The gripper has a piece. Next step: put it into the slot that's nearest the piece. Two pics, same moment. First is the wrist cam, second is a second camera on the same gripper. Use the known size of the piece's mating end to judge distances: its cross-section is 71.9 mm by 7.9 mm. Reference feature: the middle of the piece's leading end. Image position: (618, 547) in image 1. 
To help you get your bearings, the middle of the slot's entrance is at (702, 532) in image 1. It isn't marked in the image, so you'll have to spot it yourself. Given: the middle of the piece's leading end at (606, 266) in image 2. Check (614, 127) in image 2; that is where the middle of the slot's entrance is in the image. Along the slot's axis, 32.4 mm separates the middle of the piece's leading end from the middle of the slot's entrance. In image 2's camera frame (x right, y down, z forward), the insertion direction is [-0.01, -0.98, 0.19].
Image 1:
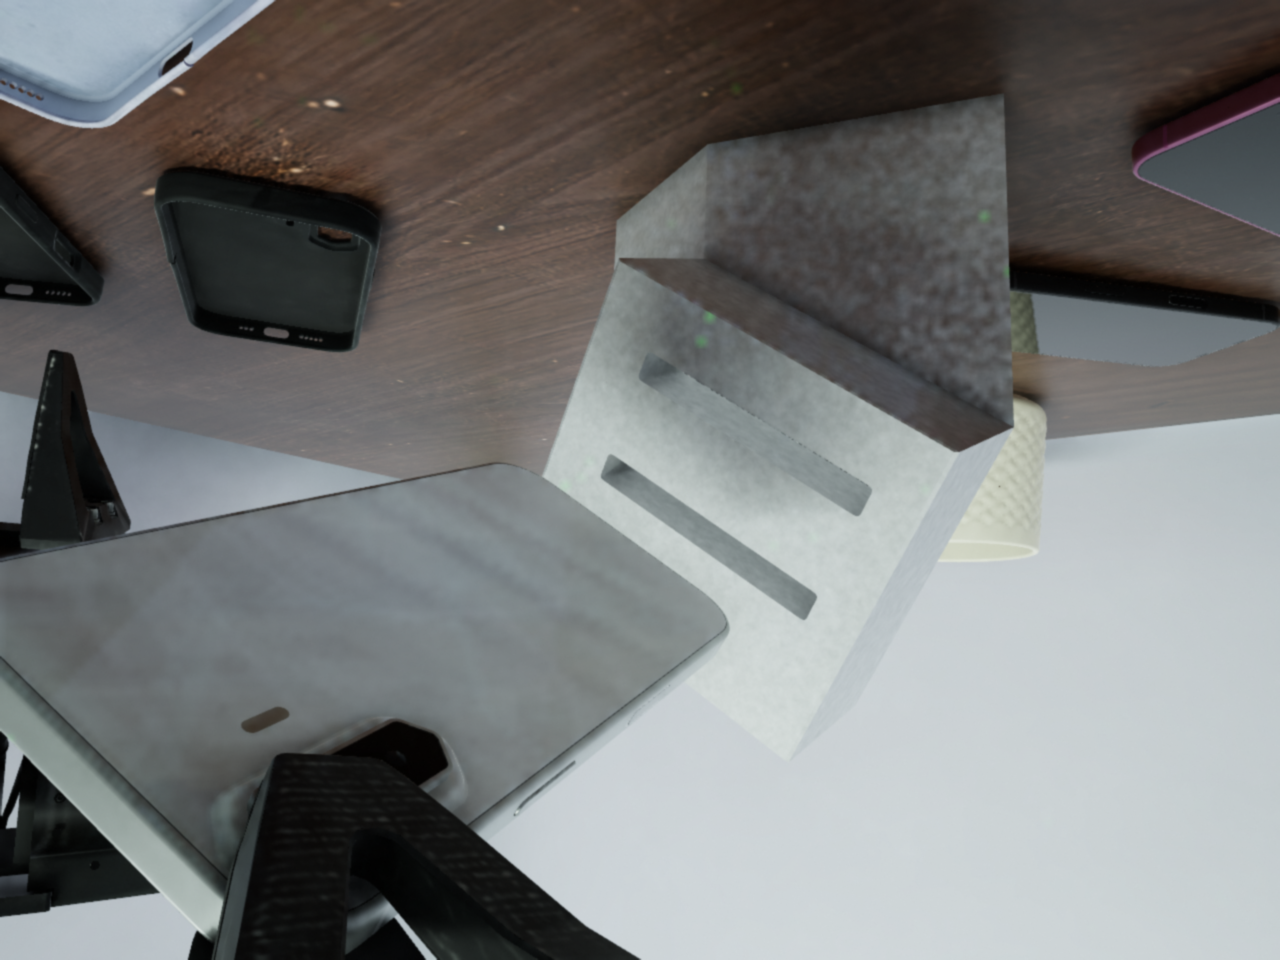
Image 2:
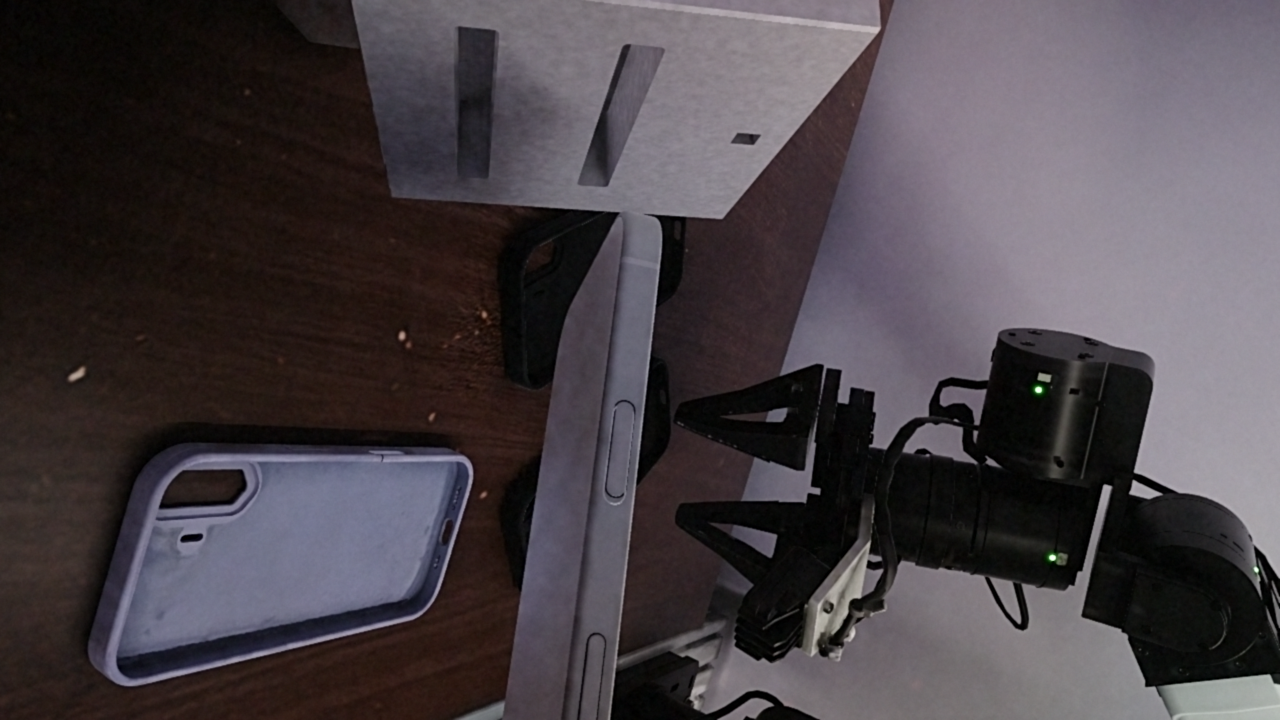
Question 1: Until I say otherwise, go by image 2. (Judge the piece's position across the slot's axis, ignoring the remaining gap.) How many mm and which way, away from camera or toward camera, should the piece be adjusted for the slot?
4.8 mm toward the camera.
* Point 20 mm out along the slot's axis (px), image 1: (660, 549)
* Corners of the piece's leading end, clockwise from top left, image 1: (536, 470), (721, 602), (705, 628), (523, 495)

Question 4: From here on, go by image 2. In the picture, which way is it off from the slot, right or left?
left

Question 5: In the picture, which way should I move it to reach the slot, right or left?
right
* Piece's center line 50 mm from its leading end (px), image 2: (578, 475)

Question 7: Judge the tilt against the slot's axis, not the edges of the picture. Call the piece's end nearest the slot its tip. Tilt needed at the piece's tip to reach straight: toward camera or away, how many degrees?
Toward, 9.7°

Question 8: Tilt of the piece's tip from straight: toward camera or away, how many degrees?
Away, 9.7°
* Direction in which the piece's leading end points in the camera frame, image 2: [0.11, -0.93, 0.35]
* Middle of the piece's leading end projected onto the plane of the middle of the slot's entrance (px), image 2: (607, 136)
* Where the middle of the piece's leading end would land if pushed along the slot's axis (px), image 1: (689, 520)

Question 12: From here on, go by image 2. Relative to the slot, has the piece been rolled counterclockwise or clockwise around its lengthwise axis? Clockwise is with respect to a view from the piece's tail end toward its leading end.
Clockwise
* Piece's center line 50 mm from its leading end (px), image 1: (514, 592)

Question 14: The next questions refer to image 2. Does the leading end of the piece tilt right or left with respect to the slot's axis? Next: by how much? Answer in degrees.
Right, 6.7°

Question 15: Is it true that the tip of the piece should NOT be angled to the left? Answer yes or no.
no
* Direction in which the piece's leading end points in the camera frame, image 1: [0.41, -0.12, 0.91]
